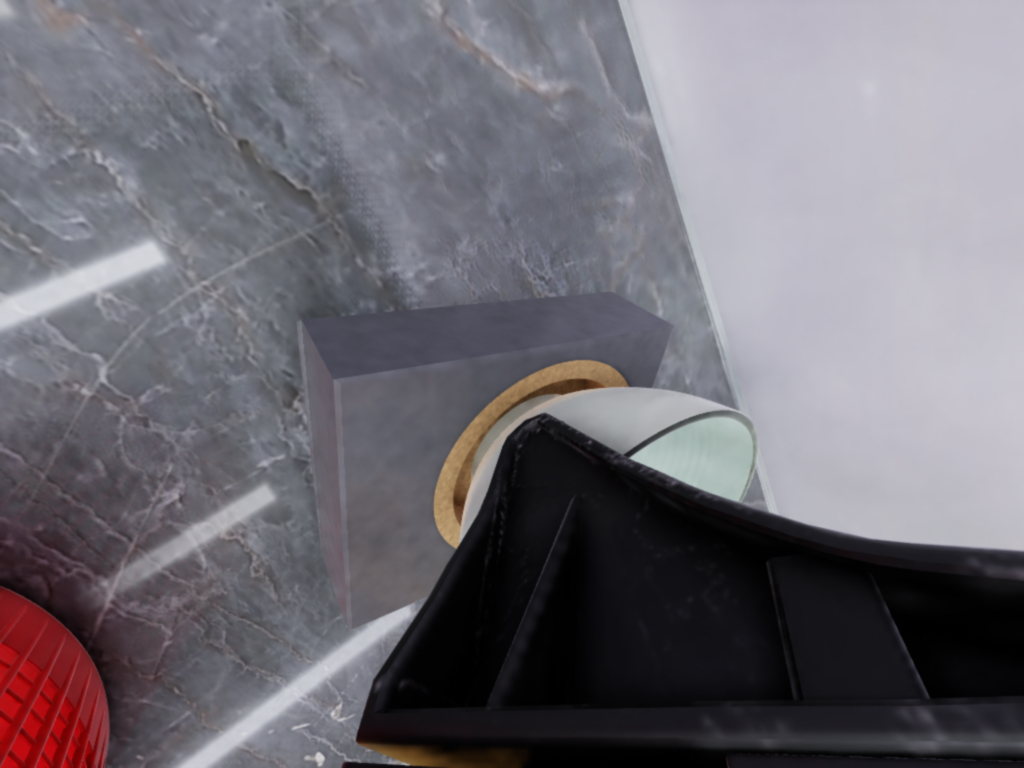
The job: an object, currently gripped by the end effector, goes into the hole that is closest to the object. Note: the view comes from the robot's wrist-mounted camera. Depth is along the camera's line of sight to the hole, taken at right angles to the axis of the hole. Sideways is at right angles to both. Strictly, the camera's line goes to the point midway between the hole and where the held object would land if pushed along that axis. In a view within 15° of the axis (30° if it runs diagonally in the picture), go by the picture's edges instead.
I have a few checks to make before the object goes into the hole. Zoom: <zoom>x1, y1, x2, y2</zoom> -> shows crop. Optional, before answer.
<zoom>320, 180, 710, 570</zoom>
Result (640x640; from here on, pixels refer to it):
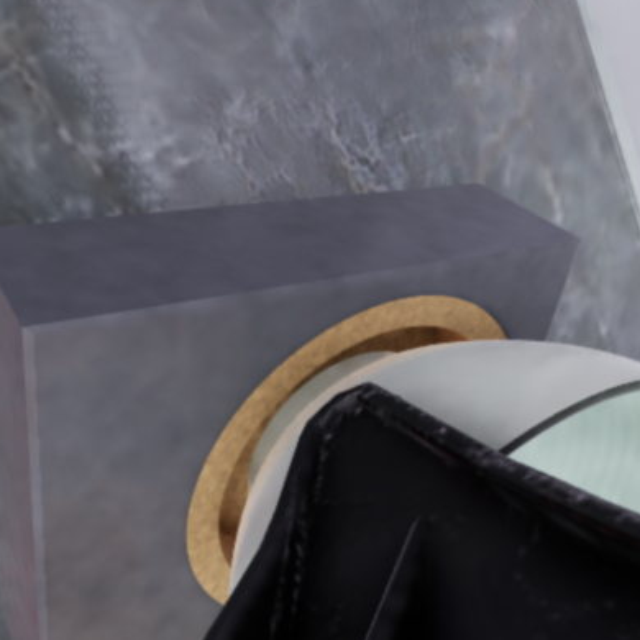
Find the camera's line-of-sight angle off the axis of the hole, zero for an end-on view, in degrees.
56
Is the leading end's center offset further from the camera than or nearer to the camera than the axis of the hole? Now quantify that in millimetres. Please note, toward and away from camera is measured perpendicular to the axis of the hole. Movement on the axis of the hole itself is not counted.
17 mm nearer
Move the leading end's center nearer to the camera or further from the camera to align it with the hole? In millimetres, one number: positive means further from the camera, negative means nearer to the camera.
17
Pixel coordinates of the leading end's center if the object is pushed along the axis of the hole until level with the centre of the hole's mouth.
(339, 440)
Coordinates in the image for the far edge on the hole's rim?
(420, 526)
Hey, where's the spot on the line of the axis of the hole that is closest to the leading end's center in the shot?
(370, 473)
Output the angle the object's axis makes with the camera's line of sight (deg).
54
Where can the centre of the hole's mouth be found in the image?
(366, 468)
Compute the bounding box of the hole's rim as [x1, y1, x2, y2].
[218, 325, 490, 592]
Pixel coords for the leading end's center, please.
(344, 445)
